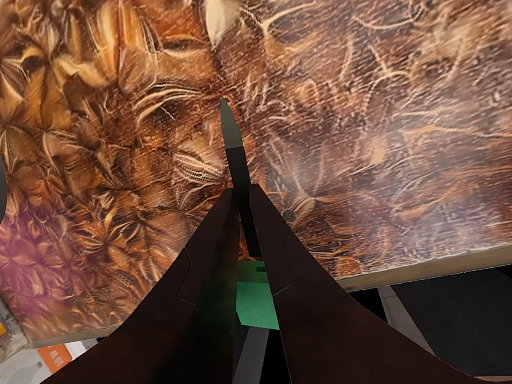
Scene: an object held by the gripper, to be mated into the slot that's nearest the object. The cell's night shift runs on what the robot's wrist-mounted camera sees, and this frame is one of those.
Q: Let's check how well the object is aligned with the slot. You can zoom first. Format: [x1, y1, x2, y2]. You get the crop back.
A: [210, 190, 310, 290]
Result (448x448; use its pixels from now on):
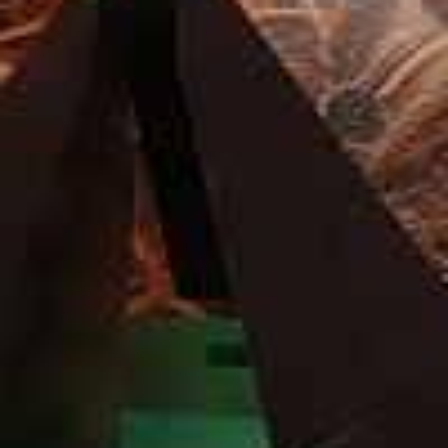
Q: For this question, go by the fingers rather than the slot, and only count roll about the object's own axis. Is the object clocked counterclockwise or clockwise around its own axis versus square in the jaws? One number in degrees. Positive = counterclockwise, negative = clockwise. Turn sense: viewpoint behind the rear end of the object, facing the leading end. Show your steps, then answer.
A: Across its leading end, its midline runs from (178, 298) to (244, 295)
Square in the fingers, that would run from (177, 301) to (244, 292)
So it's rolled about 7° clockwise
So: -7
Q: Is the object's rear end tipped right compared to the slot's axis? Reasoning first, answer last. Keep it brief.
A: Leading end at (211, 297)
30 mm back along its center line: (166, 84)
If it were straight, that would be at (158, 85)
The difference has a component of 8.0 px right
At about 9.14 px/mm, that's 8.0 / 9.14 = 0.9 mm
Its rear end leans asin(0.9 / 30) = 2° that way, so its leading end points left
So: yes
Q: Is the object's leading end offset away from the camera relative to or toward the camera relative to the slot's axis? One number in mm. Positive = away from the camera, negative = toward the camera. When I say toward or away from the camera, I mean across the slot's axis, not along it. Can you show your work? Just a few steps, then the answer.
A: Leading end at (211, 297), slot at (246, 355)
Gap along the axis ≈ 10.2 mm
Pushed straight in, it lands at (226, 358)
Its miss has a component of 2.8 px away from the camera
Scale that way ≈ 6.0 px/mm
Offset = 2.8 / 6.0 = 0.5 mm
So: +0.5
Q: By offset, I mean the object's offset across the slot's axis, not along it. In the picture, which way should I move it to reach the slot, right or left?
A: right
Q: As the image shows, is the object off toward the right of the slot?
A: No
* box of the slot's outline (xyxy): [203, 343, 288, 369]
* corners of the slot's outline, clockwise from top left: (210, 343), (288, 346), (284, 369), (203, 365)
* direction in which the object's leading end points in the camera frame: [0.16, 0.91, 0.38]
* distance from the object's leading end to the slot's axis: 2.6 mm
